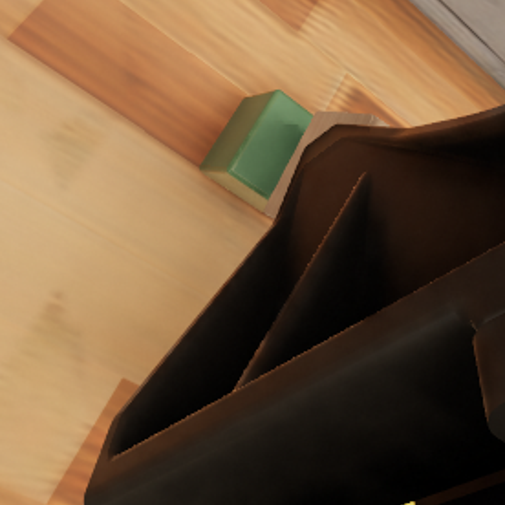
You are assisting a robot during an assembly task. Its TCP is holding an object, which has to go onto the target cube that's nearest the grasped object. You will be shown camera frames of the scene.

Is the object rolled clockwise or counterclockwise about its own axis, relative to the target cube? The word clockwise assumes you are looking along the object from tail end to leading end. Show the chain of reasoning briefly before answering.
Across its leading end, its midline runs from x=307, y=236 to x=357, y=136
Matched to the target cube, that would run from x=304, y=234 to x=360, y=138
So it's rolled about 4° counterclockwise
Answer: counterclockwise
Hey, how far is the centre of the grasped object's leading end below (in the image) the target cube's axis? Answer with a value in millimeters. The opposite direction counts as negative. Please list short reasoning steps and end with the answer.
Leading end at x=333, y=185, target cube at x=289, y=153
Gap along the axis ≈ 21.1 mm
Pushed straight on, it lands at x=297, y=181
Its miss has a component of 27.1 px toward the bottom of the picture
Scale that way ≈ 3.39 px/mm
Offset = 27.1 / 3.39 = 8.0 mm
Answer: 8.0
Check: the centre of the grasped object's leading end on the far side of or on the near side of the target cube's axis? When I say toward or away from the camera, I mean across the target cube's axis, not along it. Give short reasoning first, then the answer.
Leading end at x=333, y=185, target cube at x=289, y=153
Gap along the axis ≈ 21.1 mm
Pushed straight on, it lands at x=297, y=181
Its miss has a component of 9.8 px to the far side
Scale that way ≈ 2.96 px/mm
Offset = 9.8 / 2.96 = 3.3 mm
Answer: far side
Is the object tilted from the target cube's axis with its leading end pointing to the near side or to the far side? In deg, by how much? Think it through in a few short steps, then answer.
Leading end at x=333, y=185
10 mm back along its center line: x=351, y=191
If it were straight, that would be at x=353, y=187
The difference has a component of 1.5 px to the near side
At about 3.32 px/mm, that's 1.5 / 3.32 = 0.5 mm
Its tail end leans asin(0.5 / 10) = 3° that way, so its leading end points to the far side
Answer: far side, 3 degrees
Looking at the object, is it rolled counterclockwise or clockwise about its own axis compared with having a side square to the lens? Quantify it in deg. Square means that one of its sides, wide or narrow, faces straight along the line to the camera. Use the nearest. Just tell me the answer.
clockwise, 10 degrees
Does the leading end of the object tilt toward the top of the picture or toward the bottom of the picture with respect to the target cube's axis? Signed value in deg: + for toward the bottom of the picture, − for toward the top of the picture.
-6
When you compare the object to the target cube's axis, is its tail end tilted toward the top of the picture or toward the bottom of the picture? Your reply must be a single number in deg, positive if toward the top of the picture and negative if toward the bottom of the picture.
-6
